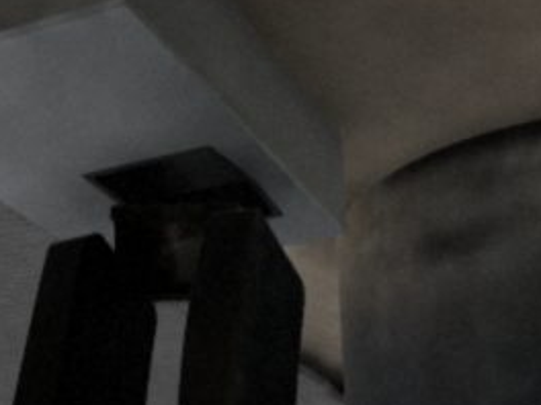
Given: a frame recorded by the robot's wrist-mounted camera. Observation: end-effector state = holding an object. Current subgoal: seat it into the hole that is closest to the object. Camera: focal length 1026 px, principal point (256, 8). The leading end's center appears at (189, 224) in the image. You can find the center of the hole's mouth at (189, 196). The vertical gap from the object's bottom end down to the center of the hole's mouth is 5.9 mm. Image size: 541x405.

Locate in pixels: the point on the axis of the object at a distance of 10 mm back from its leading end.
(186, 298)
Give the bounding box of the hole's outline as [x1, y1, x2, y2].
[91, 149, 279, 235]
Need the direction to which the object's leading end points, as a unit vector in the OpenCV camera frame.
[0.01, -0.89, 0.45]
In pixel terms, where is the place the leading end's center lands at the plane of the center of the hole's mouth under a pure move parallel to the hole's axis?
(190, 185)
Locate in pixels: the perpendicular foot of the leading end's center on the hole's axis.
(187, 234)
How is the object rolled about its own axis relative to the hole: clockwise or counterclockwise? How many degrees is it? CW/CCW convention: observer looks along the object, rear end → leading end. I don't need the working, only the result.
19 degrees clockwise
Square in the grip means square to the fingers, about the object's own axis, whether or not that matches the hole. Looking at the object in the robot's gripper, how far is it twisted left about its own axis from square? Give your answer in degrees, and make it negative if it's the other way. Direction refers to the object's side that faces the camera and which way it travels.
-15
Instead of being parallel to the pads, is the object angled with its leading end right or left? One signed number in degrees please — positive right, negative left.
+4
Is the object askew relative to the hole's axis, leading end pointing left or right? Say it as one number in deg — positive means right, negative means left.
0
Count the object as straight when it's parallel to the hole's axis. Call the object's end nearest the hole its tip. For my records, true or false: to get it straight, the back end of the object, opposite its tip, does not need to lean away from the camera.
True
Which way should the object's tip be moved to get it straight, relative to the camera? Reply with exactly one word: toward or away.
away
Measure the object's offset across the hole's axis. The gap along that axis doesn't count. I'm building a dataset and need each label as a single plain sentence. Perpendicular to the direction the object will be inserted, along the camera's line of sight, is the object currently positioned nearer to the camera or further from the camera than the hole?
It is positioned nearer to the camera.
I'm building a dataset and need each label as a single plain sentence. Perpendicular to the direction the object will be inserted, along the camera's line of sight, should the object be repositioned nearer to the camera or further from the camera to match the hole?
It should be repositioned further from the camera.
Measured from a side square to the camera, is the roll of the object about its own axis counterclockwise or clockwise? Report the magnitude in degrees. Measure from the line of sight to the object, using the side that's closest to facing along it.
9 degrees counterclockwise
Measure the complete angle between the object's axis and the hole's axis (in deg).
9
